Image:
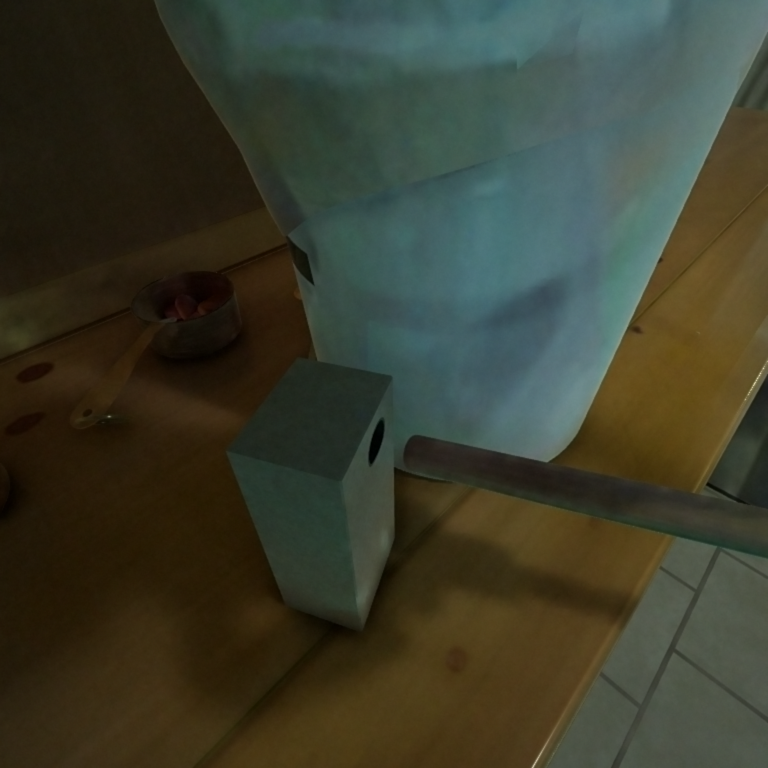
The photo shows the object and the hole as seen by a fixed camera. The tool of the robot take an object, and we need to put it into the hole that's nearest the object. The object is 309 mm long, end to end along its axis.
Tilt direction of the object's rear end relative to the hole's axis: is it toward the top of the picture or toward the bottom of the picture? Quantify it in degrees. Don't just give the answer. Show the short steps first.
Leading end at (405, 450)
50 mm back along its center line: (575, 487)
If it were straight, that would be at (573, 491)
The difference has a component of 3.8 px toward the top of the picture
At about 3.57 px/mm, that's 3.8 / 3.57 = 1.1 mm
Its rear end leans asin(1.1 / 50) = 1° that way, so its leading end points toward the bottom of the picture
So: up, 1 degree
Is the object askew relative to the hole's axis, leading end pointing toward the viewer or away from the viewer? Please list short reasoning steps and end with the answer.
Leading end at (405, 450)
50 mm back along its center line: (575, 487)
If it were straight, that would be at (573, 491)
The difference has a component of 2.6 px toward the viewer
At about 0.69 px/mm, that's 2.6 / 0.69 = 3.8 mm
Its rear end leans asin(3.8 / 50) = 4° that way, so its leading end points away from the viewer
So: away
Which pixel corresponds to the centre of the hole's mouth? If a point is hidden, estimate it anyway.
(376, 441)
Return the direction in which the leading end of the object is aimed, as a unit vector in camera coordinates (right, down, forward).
[-0.93, -0.16, 0.32]
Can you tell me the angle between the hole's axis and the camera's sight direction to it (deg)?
76 degrees
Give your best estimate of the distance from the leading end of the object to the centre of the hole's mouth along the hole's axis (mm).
9.8 mm
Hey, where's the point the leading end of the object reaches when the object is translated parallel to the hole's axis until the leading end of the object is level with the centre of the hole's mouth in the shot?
(376, 443)
